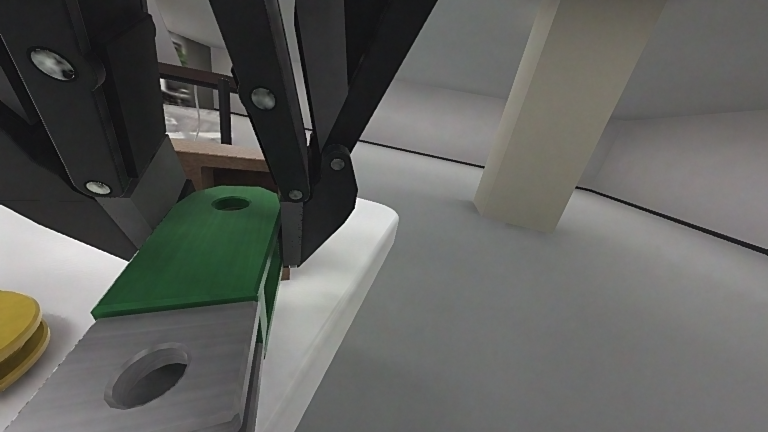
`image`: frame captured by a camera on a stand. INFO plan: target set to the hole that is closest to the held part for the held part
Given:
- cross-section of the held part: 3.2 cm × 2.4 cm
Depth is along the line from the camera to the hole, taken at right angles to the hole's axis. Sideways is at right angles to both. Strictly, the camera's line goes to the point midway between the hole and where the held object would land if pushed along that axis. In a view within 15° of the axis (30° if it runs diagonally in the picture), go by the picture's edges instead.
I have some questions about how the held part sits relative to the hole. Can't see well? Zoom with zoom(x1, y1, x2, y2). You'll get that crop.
zoom(30, 62, 400, 432)
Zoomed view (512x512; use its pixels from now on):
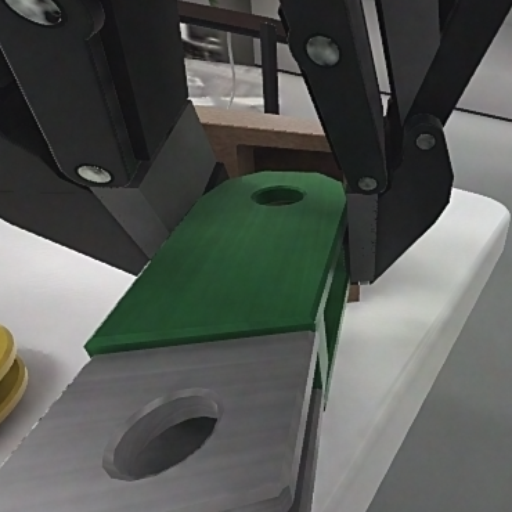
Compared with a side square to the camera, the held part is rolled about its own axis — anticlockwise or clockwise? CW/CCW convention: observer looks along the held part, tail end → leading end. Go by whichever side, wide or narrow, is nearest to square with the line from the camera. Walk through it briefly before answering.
Across its leading end, its midline runs from (264, 208) to (328, 208)
Square to the camera, that would run from (264, 198) to (326, 216)
So it's rolled about 22° anticlockwise
Answer: anticlockwise
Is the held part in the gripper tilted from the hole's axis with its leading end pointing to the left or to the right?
right
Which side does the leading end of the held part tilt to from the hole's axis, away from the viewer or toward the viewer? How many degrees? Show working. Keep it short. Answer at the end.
Leading end at (297, 208)
50 mm back along its center line: (244, 339)
If it were straight, that would be at (269, 317)
The difference has a component of 25.6 px away from the viewer
At about 4.73 px/mm, that's 25.6 / 4.73 = 5.4 mm
Its tail end leans asin(5.4 / 50) = 6° that way, so its leading end points toward the viewer
Answer: 6° toward
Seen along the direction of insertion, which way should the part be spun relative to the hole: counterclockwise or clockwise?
It should be spun clockwise.
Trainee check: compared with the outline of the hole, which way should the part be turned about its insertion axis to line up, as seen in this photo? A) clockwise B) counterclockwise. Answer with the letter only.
A
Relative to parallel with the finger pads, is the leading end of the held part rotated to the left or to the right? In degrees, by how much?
1° right
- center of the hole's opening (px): (295, 182)
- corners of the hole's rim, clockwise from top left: (235, 143), (345, 153), (343, 214), (242, 213)
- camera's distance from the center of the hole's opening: 13.8 cm
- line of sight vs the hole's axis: 20°
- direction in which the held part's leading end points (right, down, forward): [-0.30, -0.48, 0.83]
